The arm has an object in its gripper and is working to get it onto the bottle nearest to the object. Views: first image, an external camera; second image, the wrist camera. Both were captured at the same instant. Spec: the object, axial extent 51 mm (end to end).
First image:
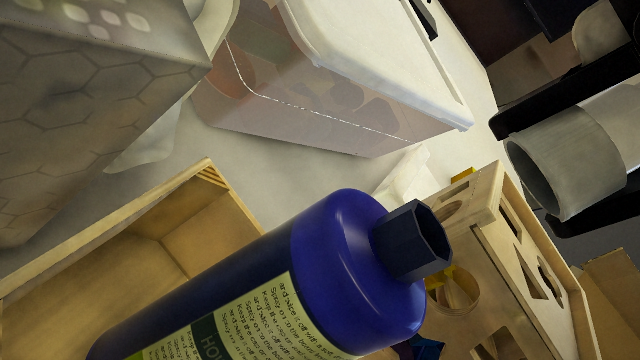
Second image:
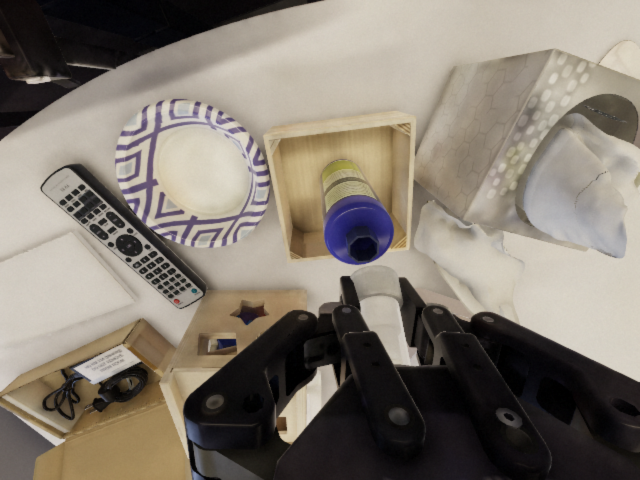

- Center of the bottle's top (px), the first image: (432, 231)
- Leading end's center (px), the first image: (531, 178)
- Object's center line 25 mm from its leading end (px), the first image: (618, 129)
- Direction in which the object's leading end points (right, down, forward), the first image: [-0.85, 0.51, 0.14]
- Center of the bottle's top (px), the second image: (363, 249)
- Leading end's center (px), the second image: (373, 279)
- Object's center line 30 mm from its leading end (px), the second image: (380, 329)
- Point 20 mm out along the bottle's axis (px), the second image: (369, 266)
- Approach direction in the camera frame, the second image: [-0.03, -0.47, 0.88]
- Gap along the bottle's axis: 31.1 mm
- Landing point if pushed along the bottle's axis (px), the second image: (364, 252)
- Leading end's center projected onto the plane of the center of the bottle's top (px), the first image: (433, 227)
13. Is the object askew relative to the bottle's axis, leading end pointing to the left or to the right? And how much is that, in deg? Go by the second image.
Right, 8 deg
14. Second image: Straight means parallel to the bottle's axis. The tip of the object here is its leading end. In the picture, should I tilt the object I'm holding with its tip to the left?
Yes
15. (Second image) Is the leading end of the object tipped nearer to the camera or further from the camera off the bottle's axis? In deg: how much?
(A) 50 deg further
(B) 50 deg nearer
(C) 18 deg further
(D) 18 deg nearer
D
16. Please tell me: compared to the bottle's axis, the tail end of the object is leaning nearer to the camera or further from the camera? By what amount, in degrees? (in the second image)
Further, 18 deg
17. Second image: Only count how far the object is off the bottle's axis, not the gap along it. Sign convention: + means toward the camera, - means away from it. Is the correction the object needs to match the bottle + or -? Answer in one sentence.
The correction is +.
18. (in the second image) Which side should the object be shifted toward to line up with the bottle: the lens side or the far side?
the lens side
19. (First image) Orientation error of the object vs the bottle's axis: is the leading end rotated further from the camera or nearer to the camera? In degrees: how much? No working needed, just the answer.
Nearer, 19 deg
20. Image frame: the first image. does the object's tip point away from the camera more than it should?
no
